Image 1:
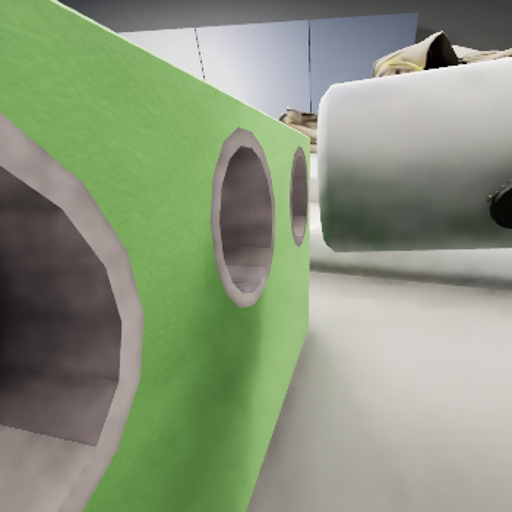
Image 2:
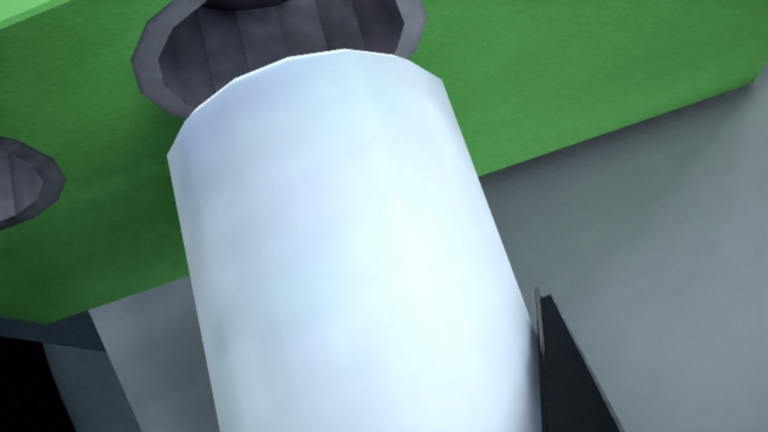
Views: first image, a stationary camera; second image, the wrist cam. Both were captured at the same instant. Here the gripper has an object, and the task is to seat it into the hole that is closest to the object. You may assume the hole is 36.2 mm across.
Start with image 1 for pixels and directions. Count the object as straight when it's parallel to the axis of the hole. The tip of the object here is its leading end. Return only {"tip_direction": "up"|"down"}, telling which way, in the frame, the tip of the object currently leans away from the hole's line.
{"tip_direction": "down"}
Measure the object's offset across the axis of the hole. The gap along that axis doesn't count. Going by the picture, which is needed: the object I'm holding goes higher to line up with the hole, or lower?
lower
